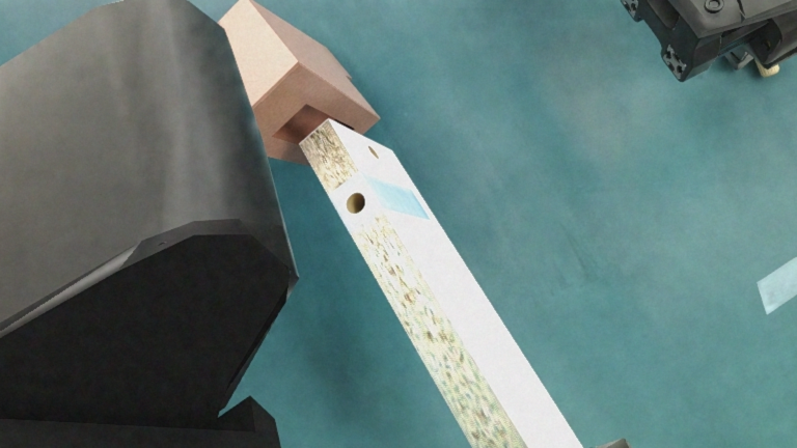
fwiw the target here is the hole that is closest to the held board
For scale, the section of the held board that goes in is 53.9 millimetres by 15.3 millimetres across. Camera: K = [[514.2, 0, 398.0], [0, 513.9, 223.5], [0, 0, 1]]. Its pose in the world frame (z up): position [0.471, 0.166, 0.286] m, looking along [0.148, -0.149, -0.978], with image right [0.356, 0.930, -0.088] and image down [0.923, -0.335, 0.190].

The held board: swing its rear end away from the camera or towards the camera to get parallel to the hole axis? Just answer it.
Away

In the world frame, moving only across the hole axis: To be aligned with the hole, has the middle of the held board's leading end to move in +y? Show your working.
Move right ≈ -6.5 mm, along [-0.30, 0.94, -0.18]
Move away from the camera ≈ -2.8 mm, along [0.27, -0.10, -0.96]
y: -6.5 × 0.94 + -2.8 × -0.1 = -5.8 mm
Answer: No

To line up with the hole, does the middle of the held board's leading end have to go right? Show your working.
Leading end at (349,147), hole at (318,132)
Gap along the axis ≈ 12.8 mm
Pushed straight in, it lands at (331,124)
Its miss has a component of 15.4 px right
Scale that way ≈ 2.37 px/mm
Offset = 15.4 / 2.37 = 6.5 mm
Answer: No

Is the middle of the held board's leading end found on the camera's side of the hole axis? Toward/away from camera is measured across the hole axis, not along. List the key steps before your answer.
Leading end at (349,147), hole at (318,132)
Gap along the axis ≈ 12.8 mm
Pushed straight in, it lands at (331,124)
Its miss has a component of 2.4 px away from the camera
Scale that way ≈ 0.86 px/mm
Offset = 2.4 / 0.86 = 2.8 mm
Answer: No

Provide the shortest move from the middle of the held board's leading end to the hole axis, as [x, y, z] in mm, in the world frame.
[1.2, -5.8, 3.9]

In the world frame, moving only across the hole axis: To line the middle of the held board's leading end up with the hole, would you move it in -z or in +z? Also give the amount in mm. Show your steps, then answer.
Move right ≈ -6.5 mm, along [-0.30, 0.94, -0.18]
Move away from the camera ≈ -2.8 mm, along [0.27, -0.10, -0.96]
z: -6.5 × -0.18 + -2.8 × -0.96 = 3.9 mm
Answer: 3.9 mm +z

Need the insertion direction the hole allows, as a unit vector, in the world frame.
[-0.92, -0.34, -0.22]

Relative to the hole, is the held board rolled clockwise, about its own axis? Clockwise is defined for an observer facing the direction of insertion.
No

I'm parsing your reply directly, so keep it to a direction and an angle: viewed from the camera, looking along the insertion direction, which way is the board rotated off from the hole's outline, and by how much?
counterclockwise 6°

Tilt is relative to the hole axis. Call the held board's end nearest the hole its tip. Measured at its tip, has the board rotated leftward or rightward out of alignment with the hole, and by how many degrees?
Rightward, 7°

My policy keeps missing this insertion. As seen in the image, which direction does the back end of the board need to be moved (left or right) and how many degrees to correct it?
Right, 7 degrees
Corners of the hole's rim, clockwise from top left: (271,136), (306,103), (354,128), (327,154)
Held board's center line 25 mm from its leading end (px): (378,194)
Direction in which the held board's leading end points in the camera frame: [-0.50, -0.81, 0.31]
